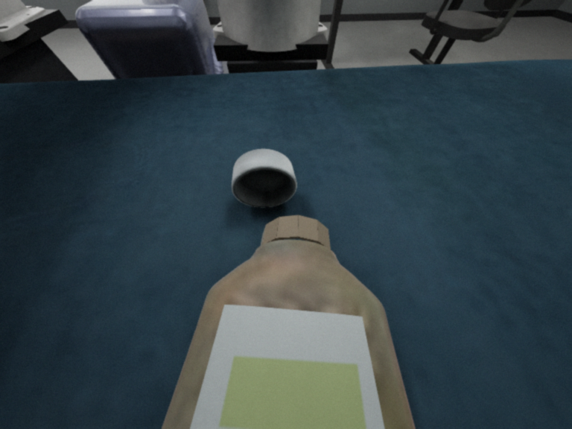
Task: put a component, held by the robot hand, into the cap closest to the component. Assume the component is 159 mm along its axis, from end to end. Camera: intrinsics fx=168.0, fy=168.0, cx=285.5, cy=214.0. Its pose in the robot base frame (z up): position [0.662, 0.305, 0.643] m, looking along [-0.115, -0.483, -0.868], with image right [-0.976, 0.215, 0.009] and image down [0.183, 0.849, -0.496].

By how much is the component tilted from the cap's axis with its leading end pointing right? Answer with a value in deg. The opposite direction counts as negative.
11
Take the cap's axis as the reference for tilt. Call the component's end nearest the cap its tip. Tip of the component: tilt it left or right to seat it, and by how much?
Left by 11°
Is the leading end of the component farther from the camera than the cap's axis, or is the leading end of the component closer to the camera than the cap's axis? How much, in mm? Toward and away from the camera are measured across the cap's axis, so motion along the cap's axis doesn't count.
closer, 1.4 mm
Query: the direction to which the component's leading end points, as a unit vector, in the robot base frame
[-0.28, -0.94, -0.20]
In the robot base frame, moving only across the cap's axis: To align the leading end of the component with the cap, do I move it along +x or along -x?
+x
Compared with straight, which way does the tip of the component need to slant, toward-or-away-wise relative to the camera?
Toward the camera
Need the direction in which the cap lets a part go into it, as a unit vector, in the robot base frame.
[-0.09, -1.00, 0.00]
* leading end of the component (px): (295, 236)
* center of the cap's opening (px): (265, 190)
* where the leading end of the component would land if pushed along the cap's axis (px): (287, 186)
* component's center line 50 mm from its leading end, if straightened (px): (315, 355)
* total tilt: 16 degrees
